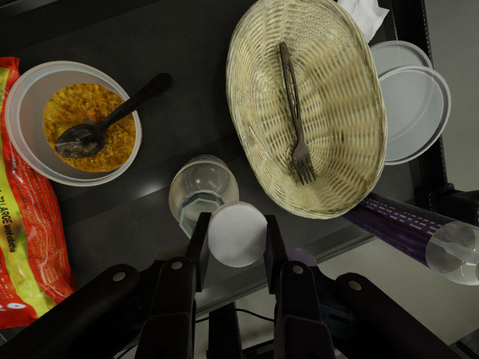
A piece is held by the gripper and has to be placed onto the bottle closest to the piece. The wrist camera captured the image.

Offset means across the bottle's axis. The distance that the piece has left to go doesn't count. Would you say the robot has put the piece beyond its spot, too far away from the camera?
Yes
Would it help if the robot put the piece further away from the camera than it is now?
No
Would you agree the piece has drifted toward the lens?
No
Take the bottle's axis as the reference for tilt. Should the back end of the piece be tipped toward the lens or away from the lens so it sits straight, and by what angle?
Away from the lens, 13°
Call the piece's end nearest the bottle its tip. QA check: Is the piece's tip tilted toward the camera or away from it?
The tip is tilted 13° away from the camera.
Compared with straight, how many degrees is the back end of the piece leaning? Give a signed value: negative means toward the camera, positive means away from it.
-13°
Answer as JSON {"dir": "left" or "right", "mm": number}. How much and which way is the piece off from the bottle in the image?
{"dir": "right", "mm": 20.0}
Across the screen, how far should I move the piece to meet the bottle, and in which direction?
20.0 mm to the left
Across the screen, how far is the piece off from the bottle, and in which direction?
20.0 mm to the right
